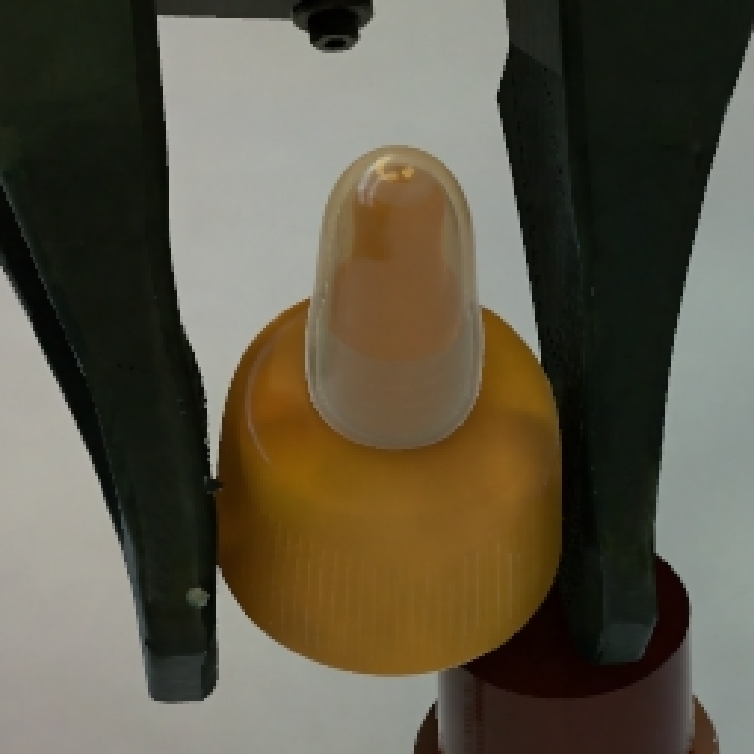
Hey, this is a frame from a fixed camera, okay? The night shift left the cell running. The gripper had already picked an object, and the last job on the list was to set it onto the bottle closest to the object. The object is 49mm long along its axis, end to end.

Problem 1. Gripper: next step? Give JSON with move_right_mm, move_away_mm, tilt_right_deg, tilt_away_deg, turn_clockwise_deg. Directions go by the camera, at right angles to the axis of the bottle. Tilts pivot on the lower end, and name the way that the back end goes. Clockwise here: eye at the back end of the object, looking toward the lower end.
{"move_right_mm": 16.3, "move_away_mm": -3.0, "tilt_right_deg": -4, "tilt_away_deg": 14, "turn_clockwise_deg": 0}
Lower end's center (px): (388, 534)
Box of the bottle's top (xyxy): [435, 525, 691, 698]
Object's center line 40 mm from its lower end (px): (404, 260)
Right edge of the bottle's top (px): (692, 605)
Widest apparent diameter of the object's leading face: 347 px
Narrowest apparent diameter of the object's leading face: 280 px
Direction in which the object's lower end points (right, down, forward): [-0.13, 0.58, 0.81]
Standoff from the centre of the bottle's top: 0.0076 m
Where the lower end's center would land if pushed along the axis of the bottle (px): (391, 594)
